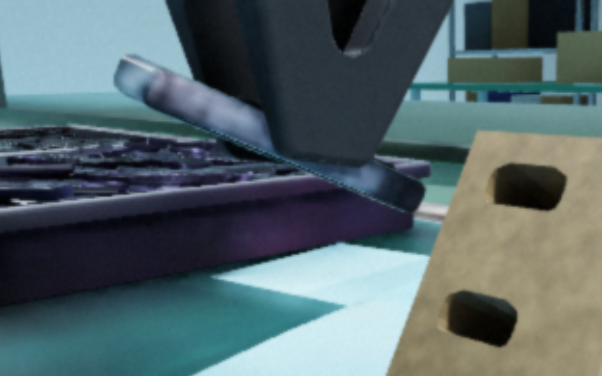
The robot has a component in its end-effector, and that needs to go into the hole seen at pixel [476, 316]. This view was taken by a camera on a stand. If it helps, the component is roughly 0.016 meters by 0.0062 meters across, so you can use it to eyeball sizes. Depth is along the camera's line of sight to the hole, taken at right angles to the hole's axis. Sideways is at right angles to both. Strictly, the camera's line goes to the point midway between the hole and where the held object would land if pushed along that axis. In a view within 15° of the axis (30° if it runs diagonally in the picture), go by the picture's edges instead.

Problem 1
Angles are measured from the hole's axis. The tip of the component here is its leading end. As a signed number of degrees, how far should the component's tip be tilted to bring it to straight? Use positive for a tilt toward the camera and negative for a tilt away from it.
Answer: -5°

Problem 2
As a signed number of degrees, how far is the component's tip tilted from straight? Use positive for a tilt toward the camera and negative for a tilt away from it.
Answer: +5°

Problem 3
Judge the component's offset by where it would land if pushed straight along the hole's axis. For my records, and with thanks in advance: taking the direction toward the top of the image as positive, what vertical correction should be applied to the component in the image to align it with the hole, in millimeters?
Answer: -12 mm

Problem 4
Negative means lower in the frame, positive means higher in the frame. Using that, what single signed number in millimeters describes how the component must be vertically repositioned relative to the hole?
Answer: -12 mm

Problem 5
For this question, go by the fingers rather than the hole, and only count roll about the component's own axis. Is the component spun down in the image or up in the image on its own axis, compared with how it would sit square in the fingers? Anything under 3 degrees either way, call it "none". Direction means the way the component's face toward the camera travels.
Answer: Down

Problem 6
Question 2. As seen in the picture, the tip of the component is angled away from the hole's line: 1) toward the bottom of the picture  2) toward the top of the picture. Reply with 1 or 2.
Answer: 2

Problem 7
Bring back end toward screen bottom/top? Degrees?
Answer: Toward screen top, 7°

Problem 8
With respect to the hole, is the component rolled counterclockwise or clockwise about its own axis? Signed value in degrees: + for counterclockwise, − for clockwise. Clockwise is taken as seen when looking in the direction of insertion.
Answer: -12

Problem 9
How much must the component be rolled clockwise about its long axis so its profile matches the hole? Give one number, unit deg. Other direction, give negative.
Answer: -12
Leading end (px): (399, 190)
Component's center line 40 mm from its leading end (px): (173, 93)
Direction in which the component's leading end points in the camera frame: [0.72, 0.23, 0.65]
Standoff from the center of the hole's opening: 28 mm
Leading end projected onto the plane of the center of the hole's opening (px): (497, 251)
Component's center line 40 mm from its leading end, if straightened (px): (199, 64)
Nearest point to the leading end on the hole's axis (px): (374, 264)
